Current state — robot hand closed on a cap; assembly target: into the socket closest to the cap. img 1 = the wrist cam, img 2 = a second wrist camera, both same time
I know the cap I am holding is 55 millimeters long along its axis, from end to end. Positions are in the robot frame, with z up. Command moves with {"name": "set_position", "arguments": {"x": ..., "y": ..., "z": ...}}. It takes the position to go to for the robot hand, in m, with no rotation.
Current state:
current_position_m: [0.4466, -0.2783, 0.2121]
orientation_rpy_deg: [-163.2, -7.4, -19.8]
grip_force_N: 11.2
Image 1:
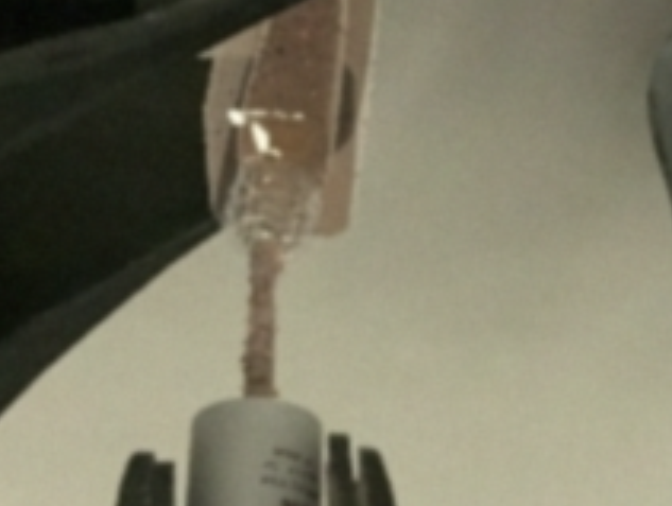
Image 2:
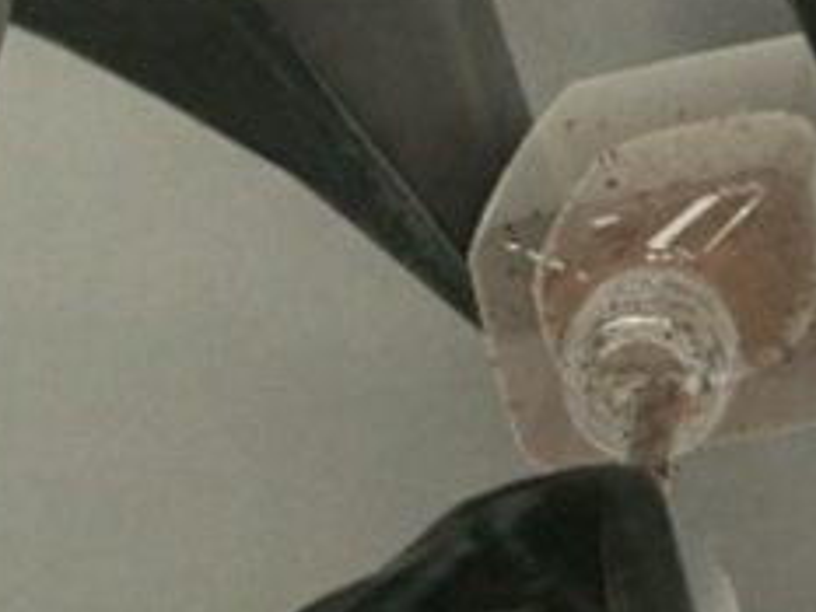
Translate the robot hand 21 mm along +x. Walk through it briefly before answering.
Now at [0.4466, -0.2783, 0.2121]
Move by [0.0210, 0.0000, 0.0000]
x: 0.4466 + 0.0210 = 0.4676
y: -0.2783 + 0.0000 = -0.2783
z: 0.2121 + 0.0000 = 0.2121
Answer: {"name": "set_position", "arguments": {"x": 0.4676, "y": -0.2783, "z": 0.2121}}
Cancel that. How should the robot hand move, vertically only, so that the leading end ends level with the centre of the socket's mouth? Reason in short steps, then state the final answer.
Now at [0.4466, -0.2783, 0.2121]
Move by [0.0000, 0.0000, -0.0013]
x: 0.4466 + 0.0000 = 0.4466
y: -0.2783 + 0.0000 = -0.2783
z: 0.2121 - 0.0013 = 0.2108
Answer: {"name": "set_position", "arguments": {"x": 0.4466, "y": -0.2783, "z": 0.2108}}
